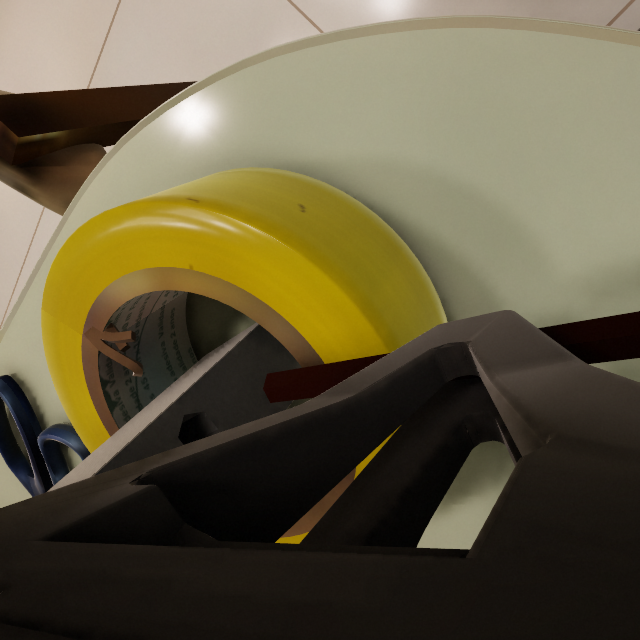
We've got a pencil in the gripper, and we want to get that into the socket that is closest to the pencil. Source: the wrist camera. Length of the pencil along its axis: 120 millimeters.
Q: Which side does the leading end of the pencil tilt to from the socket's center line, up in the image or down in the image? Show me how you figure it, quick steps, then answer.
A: Leading end at (273, 387)
50 mm back along its center line: (492, 356)
If it were straight, that would be at (467, 288)
The difference has a component of 72.0 px down in the image
At about 5.88 px/mm, that's 72.0 / 5.88 = 12.2 mm
Its back end leans asin(12.2 / 50) = 14° that way, so its leading end points up in the image
Answer: Up
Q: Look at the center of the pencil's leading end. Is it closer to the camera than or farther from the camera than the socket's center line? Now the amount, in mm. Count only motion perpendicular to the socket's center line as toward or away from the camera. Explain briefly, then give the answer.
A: Leading end at (273, 387), socket at (198, 433)
Gap along the axis ≈ 26.5 mm
Pushed straight in, it lands at (205, 423)
Its miss has a component of 10.1 px farther from the camera
Scale that way ≈ 3.2 px/mm
Offset = 10.1 / 3.2 = 3.2 mm
Answer: 3.2 mm farther
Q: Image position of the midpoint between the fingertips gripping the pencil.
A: (485, 347)
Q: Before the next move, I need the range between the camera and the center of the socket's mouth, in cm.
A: 13.4 cm
